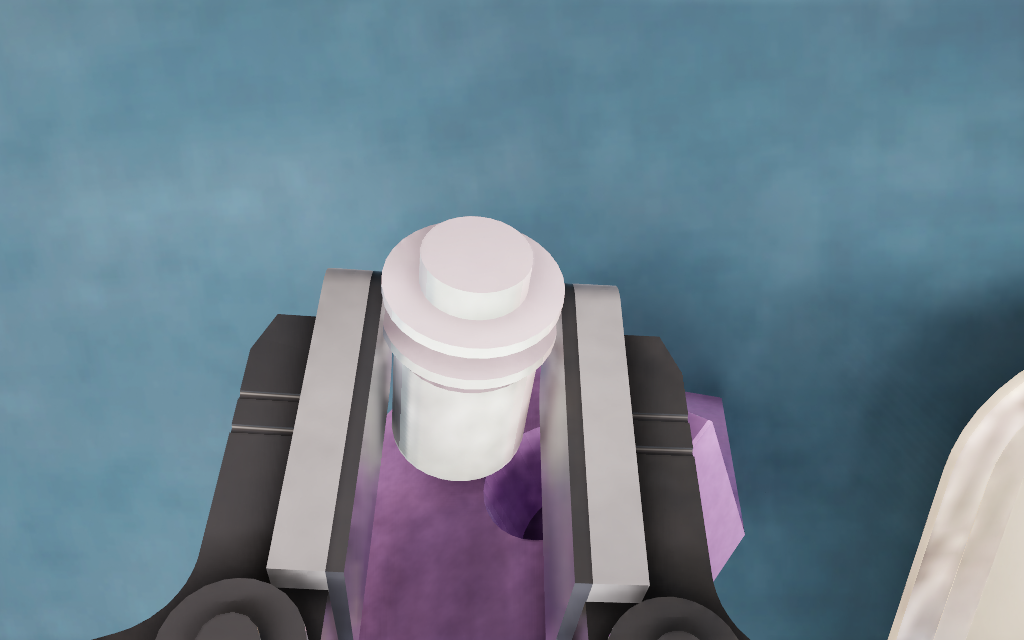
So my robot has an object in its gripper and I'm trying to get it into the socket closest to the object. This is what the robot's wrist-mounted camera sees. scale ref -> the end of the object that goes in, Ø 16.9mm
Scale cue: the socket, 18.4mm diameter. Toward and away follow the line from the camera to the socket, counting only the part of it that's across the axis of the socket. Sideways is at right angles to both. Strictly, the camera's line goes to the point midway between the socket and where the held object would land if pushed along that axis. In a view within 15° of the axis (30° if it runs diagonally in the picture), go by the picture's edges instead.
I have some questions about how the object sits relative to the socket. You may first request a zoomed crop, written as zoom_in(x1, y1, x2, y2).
zoom_in(90, 50, 680, 640)
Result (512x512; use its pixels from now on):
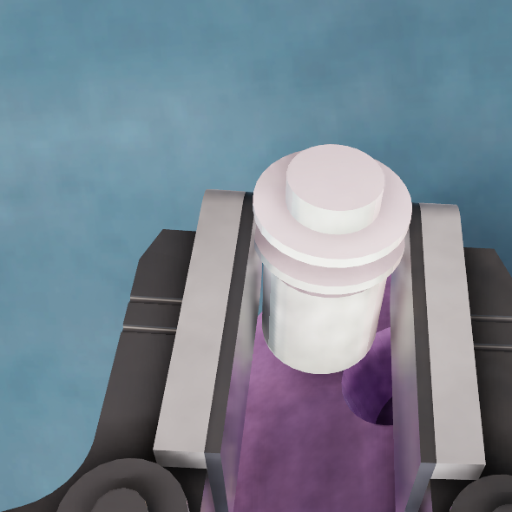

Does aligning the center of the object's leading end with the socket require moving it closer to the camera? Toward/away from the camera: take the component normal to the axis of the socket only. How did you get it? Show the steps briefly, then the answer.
Leading end at [318, 331], socket at [398, 372]
Gap along the axis ≈ 10.0 mm
Pushed straight in, it lands at [341, 369]
Its miss has a component of 30.5 px farther from the camera
Scale that way ≈ 4.97 px/mm
Offset = 30.5 / 4.97 = 6.1 mm
=> yes

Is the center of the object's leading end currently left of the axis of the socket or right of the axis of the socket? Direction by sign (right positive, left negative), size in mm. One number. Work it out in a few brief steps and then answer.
Leading end at [318, 331], socket at [398, 372]
Gap along the axis ≈ 10.0 mm
Pushed straight in, it lands at [341, 369]
Its miss has a component of 48.4 px left
Scale that way ≈ 6.44 px/mm
Offset = 48.4 / 6.44 = 7.5 mm
=> -7.5

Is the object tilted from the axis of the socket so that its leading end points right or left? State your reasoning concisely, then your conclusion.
Leading end at [318, 331]
30 mm back along its center line: [334, 185]
If it were straight, that would be at [232, 188]
The difference has a component of 90.2 px right
At about 8.06 px/mm, that's 90.2 / 8.06 = 11.2 mm
Its tail end leans asin(11.2 / 30) = 22° that way, so its leading end points left
=> left

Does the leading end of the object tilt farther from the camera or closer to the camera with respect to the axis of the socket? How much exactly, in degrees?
13 degrees farther

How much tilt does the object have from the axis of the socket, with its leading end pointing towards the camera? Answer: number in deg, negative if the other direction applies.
-13
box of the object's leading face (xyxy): [262, 288, 374, 379]
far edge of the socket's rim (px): [375, 333]
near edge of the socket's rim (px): [423, 415]
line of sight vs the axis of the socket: 39 degrees
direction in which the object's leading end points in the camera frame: [-0.11, 0.69, 0.72]
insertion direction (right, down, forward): [0.32, 0.68, 0.66]
